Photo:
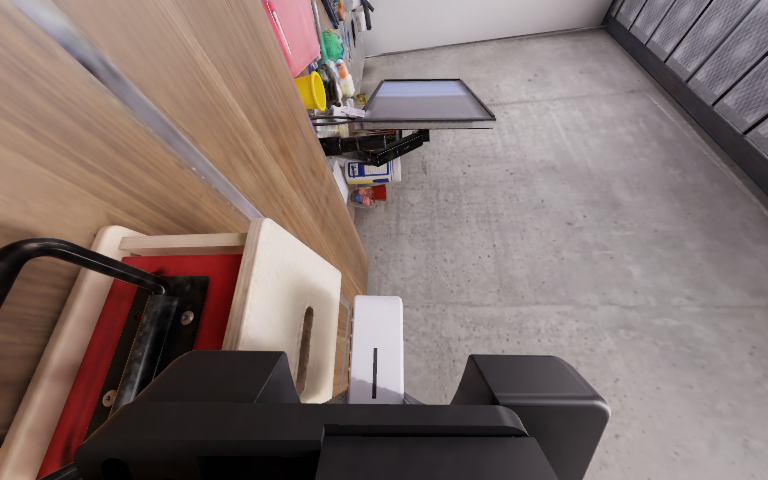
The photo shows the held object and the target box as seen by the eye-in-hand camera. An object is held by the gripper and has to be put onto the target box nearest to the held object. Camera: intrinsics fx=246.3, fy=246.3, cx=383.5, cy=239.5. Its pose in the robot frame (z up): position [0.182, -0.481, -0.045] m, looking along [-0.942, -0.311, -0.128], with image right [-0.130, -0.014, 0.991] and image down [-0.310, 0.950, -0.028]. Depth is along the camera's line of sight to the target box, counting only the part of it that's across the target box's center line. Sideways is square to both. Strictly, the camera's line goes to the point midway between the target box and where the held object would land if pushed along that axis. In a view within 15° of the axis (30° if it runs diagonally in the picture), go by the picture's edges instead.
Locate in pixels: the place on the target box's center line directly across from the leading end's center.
(358, 349)

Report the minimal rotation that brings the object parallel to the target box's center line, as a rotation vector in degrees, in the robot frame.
[0, 10, 0]

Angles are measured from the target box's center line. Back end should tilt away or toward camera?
toward

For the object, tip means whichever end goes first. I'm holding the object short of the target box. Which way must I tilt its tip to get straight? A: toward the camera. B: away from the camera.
B

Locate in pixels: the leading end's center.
(354, 361)

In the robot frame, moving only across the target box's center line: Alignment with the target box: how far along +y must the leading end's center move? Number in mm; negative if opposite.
-6.2

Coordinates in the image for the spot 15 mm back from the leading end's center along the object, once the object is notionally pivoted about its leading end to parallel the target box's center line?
(376, 362)

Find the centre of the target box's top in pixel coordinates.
(305, 347)

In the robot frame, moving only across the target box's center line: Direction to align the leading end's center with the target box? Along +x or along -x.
-x

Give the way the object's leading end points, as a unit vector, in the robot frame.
[0.17, -0.01, -0.99]

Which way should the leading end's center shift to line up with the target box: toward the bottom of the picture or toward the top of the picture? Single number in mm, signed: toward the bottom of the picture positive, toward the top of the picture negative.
-7.6

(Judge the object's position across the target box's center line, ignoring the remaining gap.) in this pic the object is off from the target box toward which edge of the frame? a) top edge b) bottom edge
b

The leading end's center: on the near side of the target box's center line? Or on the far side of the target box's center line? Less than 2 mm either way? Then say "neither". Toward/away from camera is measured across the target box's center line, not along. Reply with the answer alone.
near side

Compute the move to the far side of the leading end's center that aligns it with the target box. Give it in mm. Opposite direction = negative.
11.0

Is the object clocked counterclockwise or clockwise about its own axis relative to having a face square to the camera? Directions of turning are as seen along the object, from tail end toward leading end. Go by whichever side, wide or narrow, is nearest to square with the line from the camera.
counterclockwise

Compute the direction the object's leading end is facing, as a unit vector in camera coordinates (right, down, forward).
[-1.00, -0.03, -0.03]
